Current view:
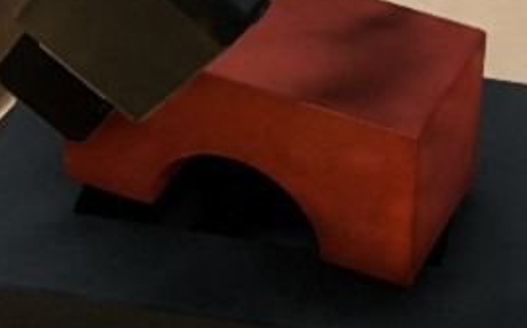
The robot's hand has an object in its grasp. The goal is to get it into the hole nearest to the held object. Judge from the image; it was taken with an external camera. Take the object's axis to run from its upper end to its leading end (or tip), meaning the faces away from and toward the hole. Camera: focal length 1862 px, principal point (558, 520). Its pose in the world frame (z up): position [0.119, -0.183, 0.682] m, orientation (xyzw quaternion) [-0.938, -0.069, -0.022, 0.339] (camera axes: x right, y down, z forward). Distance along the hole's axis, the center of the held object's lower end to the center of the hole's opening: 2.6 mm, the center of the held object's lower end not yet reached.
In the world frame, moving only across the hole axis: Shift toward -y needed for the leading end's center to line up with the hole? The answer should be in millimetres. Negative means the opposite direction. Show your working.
Move to the right ≈ 0.4 mm, along [0.97, 0.23, 0.00]
Move away from the viewer ≈ 2.8 mm, along [-0.23, 0.97, 0.00]
y: 0.4 × 0.23 + 2.8 × 0.97 = 2.8 mm
=> -2.8
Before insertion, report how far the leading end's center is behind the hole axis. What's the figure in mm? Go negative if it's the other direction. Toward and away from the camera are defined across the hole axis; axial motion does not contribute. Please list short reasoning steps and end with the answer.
Leading end at (274, 180), hole at (275, 181)
Gap along the axis ≈ 2.6 mm
Pushed straight in, it lands at (274, 190)
Its miss has a component of 9.0 px toward the viewer
Scale that way ≈ 3.18 px/mm
Offset = 9.0 / 3.18 = 2.8 mm
=> -2.8
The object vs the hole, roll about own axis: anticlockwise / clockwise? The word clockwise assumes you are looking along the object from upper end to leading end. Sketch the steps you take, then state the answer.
Across its leading end, its midline runs from (109, 128) to (442, 233)
Matched to the hole, that would run from (94, 151) to (453, 208)
So it's rolled about 12° clockwise
=> Clockwise
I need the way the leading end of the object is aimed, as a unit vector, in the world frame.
[-0.01, -0.01, -1.00]
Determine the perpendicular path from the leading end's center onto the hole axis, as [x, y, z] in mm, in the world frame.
[-0.3, 2.8, 0.0]
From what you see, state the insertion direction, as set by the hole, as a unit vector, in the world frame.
[0.00, 0.00, -1.00]
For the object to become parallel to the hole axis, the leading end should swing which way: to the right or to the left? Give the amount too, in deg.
Right, 1°
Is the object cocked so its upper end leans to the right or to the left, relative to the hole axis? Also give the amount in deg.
Right, 1°
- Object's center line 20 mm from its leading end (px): (272, 101)
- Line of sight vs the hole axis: 50°
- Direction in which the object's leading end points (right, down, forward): [-0.10, 0.64, 0.76]
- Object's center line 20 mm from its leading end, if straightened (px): (271, 102)
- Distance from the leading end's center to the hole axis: 2.8 mm
